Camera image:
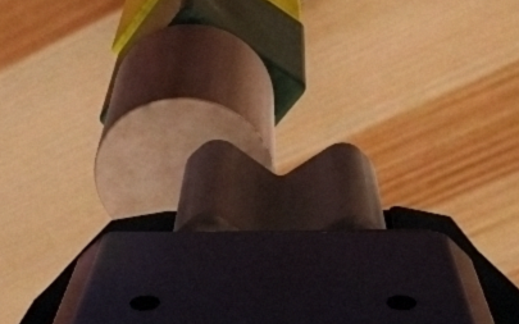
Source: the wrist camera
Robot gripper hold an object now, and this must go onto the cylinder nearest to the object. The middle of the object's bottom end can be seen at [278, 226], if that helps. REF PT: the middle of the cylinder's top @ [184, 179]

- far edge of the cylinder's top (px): [180, 255]
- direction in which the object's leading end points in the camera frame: [-0.02, -0.41, 0.91]
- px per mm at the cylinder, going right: 6.4
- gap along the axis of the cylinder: 22 mm
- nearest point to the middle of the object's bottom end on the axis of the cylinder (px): [173, 257]
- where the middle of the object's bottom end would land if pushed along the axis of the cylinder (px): [279, 150]
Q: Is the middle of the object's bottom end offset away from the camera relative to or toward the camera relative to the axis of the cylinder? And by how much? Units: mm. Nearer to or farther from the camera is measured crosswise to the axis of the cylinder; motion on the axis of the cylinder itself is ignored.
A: 6 mm toward
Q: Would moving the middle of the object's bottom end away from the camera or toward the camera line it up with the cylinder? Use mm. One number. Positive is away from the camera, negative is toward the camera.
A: 6
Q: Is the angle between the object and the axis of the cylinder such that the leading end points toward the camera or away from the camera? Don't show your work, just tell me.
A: away
